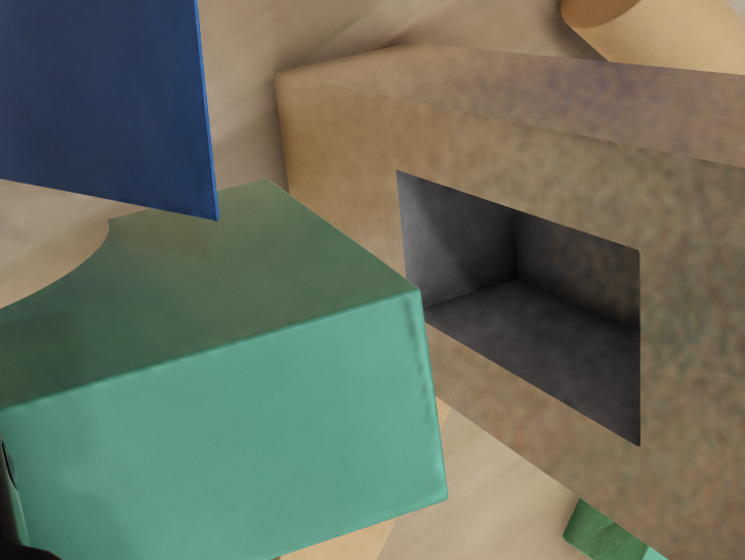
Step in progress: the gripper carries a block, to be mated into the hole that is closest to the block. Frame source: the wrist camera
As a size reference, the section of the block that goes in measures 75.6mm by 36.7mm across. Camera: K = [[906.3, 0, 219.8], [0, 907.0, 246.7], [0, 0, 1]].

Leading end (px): (345, 310)
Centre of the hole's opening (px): (500, 288)
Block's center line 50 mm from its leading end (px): (85, 385)
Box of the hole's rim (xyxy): [395, 169, 640, 448]
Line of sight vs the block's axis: 74 degrees
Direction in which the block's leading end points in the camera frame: [0.95, -0.26, 0.17]

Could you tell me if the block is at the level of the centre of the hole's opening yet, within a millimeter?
No
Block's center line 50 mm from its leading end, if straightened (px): (89, 391)
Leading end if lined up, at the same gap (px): (325, 345)
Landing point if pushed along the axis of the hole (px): (532, 251)

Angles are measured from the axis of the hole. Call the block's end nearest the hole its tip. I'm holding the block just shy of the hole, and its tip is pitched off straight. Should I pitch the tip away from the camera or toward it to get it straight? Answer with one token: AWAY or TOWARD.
AWAY

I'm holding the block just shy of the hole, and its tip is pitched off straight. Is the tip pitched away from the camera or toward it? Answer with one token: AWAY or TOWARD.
TOWARD

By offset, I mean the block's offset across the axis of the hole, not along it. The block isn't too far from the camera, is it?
No, it isn't.

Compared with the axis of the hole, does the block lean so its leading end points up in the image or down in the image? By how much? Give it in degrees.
Down, 1 degree

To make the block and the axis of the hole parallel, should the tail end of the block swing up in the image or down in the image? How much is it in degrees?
Down, 1 degree

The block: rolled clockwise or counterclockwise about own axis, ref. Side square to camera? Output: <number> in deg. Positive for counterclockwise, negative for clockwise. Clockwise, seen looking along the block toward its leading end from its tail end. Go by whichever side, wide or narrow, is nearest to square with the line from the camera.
-26
